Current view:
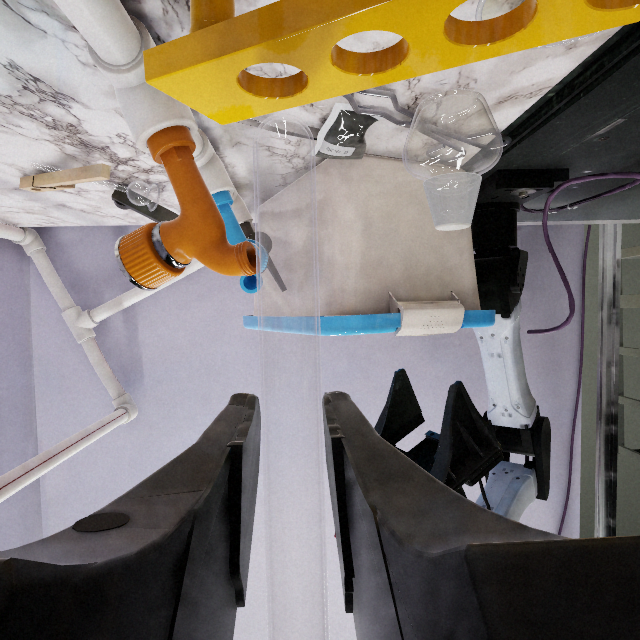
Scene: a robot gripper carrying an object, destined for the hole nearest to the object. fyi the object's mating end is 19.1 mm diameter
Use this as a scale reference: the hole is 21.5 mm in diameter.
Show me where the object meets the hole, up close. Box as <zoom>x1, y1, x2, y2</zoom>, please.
<zoom>90, 0, 420, 330</zoom>
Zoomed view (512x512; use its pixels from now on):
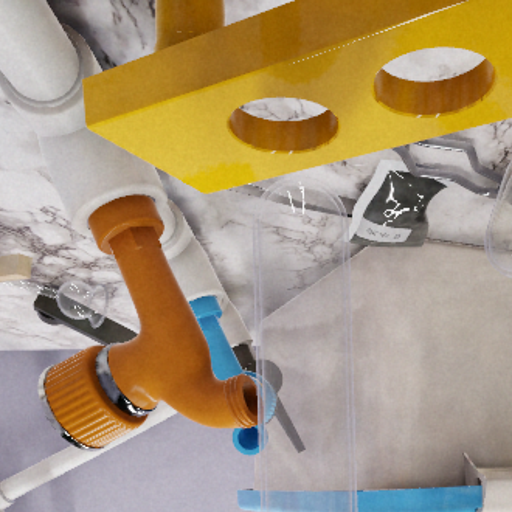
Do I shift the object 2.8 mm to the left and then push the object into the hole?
Yes. It's already straight, so go ahead.
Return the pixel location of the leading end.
(299, 180)
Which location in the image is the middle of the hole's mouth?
(284, 127)
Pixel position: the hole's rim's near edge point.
(282, 98)
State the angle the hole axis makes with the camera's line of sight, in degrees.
64°
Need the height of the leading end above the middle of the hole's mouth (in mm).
10.5 mm
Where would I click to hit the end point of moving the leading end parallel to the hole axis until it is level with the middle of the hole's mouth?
(297, 127)
